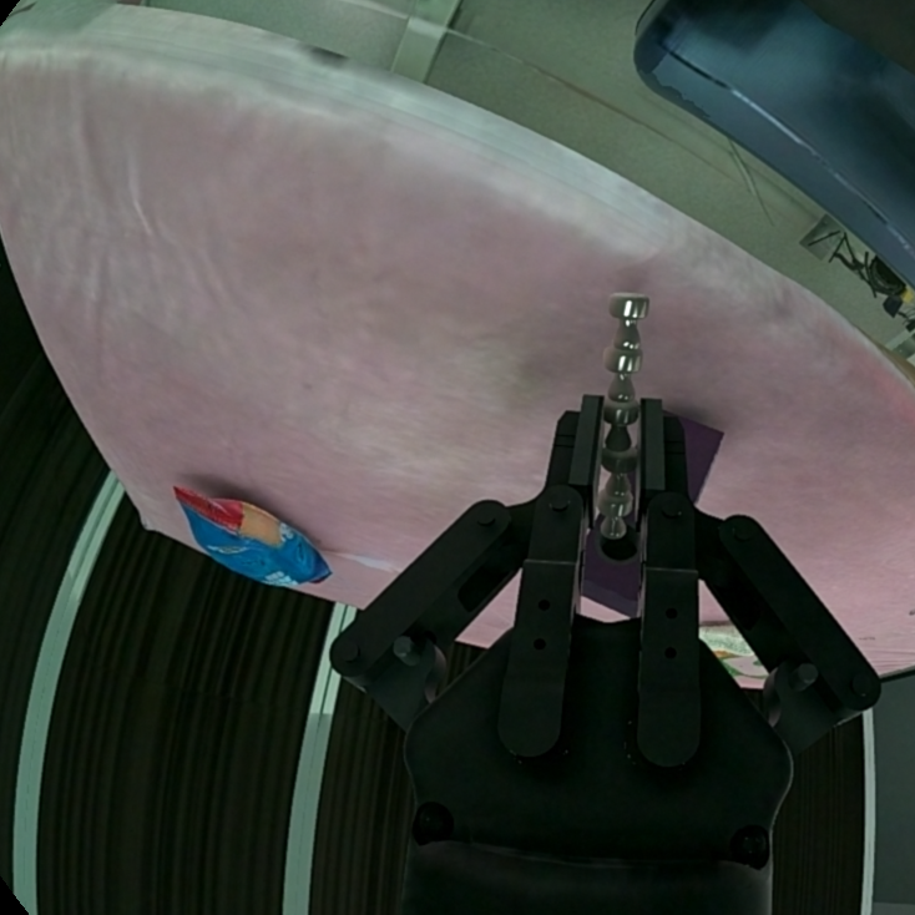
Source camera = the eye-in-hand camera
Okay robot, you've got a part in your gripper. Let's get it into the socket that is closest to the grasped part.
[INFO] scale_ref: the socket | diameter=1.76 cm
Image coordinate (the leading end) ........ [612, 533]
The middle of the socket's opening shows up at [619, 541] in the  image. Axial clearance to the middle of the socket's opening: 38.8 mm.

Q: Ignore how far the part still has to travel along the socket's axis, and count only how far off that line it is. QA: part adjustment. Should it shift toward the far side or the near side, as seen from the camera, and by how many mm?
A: Far side, 14.4 mm

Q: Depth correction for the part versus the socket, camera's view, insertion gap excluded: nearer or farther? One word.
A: farther
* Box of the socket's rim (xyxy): [599, 523, 640, 560]

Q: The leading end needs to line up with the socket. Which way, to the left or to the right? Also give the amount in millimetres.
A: Right, 2.9 mm
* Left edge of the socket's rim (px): [599, 540]
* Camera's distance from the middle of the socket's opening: 22.2 cm
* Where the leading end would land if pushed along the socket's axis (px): [611, 572]
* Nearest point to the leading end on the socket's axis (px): [623, 498]
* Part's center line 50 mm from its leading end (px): [620, 397]

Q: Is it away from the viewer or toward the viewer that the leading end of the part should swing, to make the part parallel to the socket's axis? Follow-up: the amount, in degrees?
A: Away, 31°
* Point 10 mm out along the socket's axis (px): [620, 531]
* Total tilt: 31°
